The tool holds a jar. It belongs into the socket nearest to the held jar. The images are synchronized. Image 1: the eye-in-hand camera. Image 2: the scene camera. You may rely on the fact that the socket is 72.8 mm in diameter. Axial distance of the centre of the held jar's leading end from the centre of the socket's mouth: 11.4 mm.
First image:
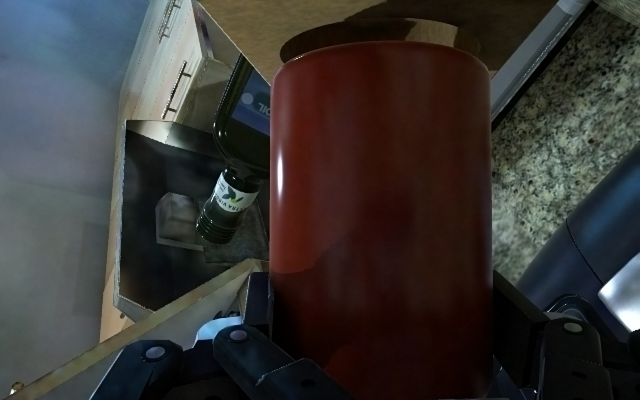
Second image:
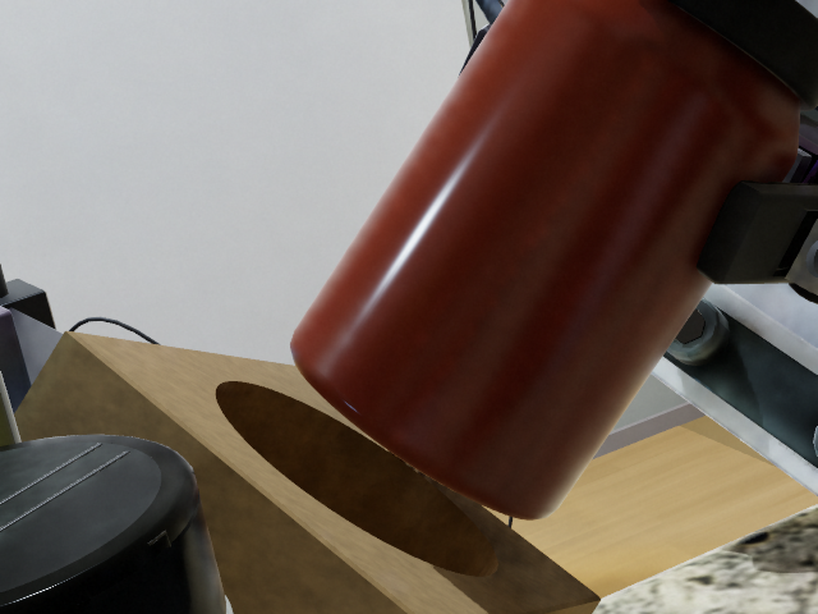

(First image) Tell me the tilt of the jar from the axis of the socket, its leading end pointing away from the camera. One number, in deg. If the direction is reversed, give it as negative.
1
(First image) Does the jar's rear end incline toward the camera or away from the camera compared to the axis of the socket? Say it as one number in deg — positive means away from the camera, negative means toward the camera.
-1
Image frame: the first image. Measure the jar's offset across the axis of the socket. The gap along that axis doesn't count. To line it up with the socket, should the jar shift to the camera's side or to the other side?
the other side
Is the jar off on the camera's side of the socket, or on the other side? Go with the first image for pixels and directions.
the camera's side
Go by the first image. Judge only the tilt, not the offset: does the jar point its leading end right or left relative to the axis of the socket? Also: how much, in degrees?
0 deg
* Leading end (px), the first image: [377, 75]
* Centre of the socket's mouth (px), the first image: [377, 57]
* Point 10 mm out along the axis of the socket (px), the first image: [377, 84]
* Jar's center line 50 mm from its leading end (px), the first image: [377, 223]
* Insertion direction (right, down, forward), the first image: [0.01, -1.00, 0.02]
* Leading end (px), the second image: [415, 434]
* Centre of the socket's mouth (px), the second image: [358, 475]
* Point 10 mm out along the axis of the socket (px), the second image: [382, 437]
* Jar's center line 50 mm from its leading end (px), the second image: [537, 251]
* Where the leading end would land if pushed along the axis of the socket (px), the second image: [388, 475]
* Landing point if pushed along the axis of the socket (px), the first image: [377, 41]
